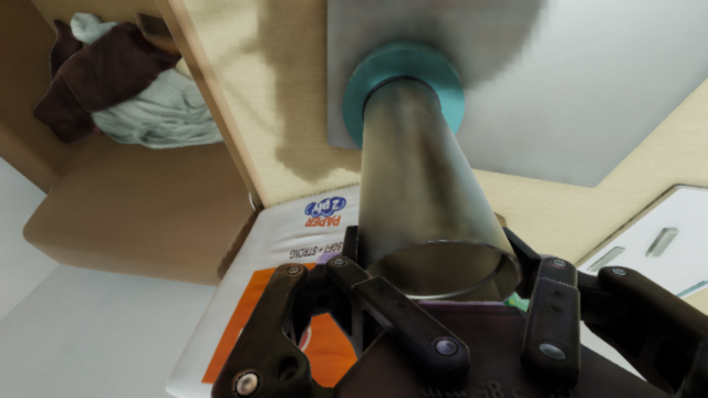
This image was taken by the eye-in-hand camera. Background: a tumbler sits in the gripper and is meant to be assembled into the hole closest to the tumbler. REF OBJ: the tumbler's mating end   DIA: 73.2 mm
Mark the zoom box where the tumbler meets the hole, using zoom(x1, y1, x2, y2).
zoom(200, 0, 590, 390)
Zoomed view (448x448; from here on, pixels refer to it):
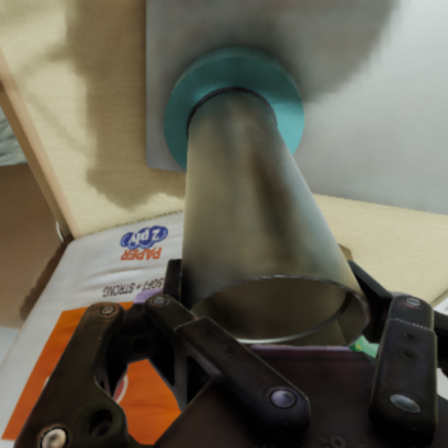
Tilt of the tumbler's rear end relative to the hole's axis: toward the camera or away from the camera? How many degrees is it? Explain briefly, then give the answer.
Leading end at (229, 133)
50 mm back along its center line: (235, 162)
If it were straight, that would be at (226, 165)
The difference has a component of 2.6 px toward the camera
At about 1.11 px/mm, that's 2.6 / 1.11 = 2.3 mm
Its rear end leans asin(2.3 / 50) = 3° that way, so its leading end points away from the camera
So: toward, 3 degrees
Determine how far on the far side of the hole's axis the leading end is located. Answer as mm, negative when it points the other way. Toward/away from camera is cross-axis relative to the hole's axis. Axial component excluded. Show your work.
Leading end at (229, 133), hole at (230, 132)
Gap along the axis ≈ 9.1 mm
Pushed straight in, it lands at (230, 127)
Its miss has a component of 4.4 px toward the camera
Scale that way ≈ 1.02 px/mm
Offset = 4.4 / 1.02 = 4.3 mm
So: -4.3
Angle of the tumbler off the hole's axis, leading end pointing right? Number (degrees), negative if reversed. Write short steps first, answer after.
Leading end at (229, 133)
50 mm back along its center line: (235, 162)
If it were straight, that would be at (226, 165)
The difference has a component of 8.9 px right
At about 1.32 px/mm, that's 8.9 / 1.32 = 6.7 mm
Its rear end leans asin(6.7 / 50) = 8° that way, so its leading end points left
So: -8
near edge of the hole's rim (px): (234, 90)
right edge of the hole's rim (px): (272, 134)
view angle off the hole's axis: 28 degrees
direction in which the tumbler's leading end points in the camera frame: [0.03, -0.68, 0.73]
